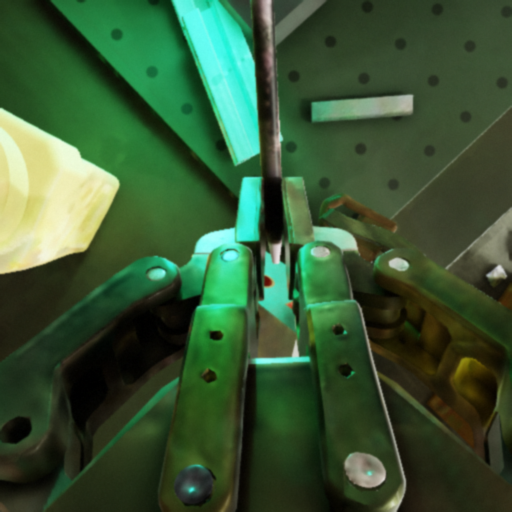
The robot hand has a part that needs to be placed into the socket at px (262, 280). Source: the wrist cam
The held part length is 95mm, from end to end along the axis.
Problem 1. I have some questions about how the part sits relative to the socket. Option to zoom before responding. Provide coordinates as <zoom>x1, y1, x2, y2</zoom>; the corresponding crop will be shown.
<zoom>190, 180, 380, 370</zoom>
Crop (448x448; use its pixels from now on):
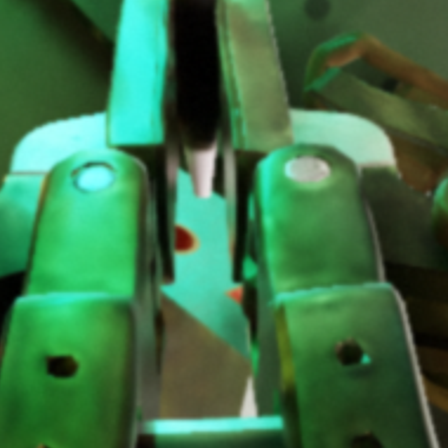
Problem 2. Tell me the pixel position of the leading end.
(202, 196)
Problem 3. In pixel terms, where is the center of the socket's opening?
(170, 236)
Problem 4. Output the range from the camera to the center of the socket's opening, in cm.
17.9 cm
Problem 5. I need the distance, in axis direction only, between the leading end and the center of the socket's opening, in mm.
12.8
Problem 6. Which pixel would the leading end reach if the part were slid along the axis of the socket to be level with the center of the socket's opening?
(189, 265)
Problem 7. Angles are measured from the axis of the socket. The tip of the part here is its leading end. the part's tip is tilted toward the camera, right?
yes
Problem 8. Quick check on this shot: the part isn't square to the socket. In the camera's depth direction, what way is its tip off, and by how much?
Toward the camera, 4.9°
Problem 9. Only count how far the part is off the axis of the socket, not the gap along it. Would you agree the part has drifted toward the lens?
Yes
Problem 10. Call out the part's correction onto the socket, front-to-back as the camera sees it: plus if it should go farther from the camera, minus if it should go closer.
+7.3 mm
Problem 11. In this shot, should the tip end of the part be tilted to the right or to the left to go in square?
It should be tilted to the left.
